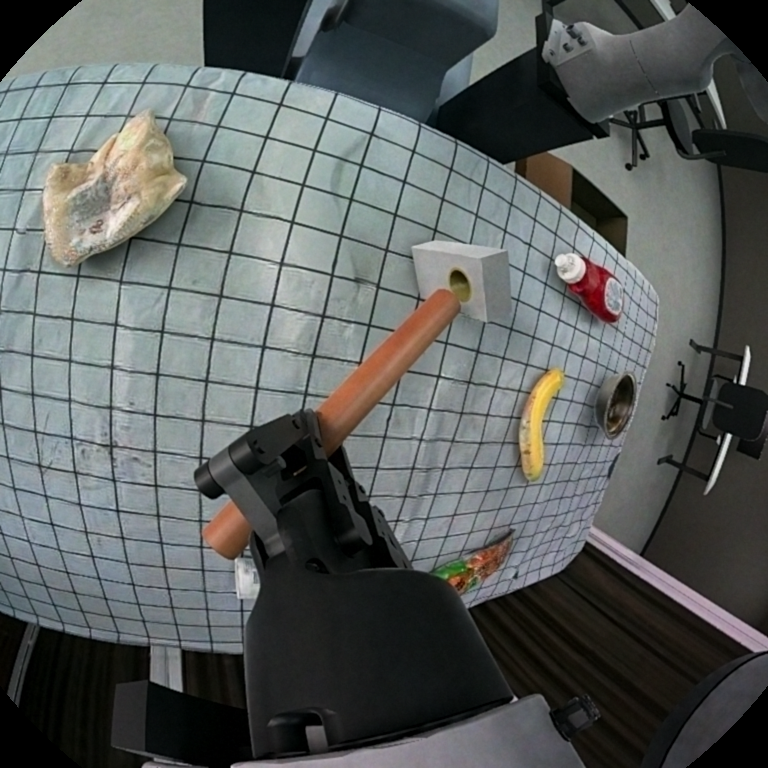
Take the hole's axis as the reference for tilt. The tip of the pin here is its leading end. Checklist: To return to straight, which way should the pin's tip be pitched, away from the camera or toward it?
The tip should be pitched 12° toward the camera.
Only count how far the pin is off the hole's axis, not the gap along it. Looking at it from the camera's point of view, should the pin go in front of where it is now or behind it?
behind
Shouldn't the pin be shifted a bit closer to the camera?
No
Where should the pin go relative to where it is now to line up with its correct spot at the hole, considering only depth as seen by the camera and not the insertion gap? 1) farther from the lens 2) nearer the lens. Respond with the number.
1
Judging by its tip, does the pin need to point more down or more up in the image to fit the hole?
down
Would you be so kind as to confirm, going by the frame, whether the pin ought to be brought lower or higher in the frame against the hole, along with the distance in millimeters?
Higher, 9.5 mm
